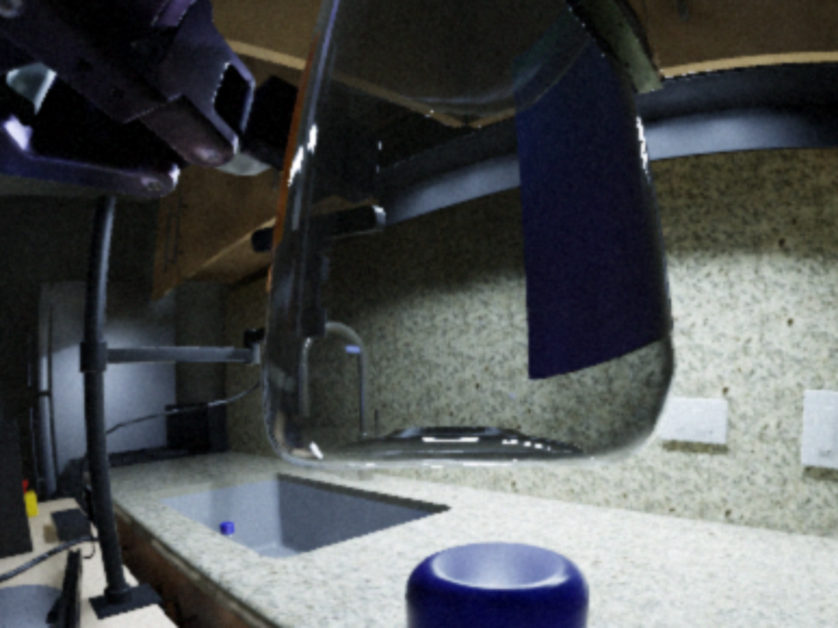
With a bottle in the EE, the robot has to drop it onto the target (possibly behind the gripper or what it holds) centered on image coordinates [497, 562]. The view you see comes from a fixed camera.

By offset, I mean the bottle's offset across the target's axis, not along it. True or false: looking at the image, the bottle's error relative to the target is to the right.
False
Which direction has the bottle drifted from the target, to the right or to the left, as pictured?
It has drifted to the left.
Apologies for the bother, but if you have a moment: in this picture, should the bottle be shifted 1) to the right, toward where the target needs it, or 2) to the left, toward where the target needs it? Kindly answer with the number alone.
1
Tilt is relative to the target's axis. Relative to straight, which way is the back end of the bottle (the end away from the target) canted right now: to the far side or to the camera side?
Far side
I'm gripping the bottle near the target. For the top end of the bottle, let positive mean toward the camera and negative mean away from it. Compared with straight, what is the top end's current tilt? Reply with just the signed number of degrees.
-9.5
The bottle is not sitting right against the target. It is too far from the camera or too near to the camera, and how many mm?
Too far from the camera, by 2.8 mm.
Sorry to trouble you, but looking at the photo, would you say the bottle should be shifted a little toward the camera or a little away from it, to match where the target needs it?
toward
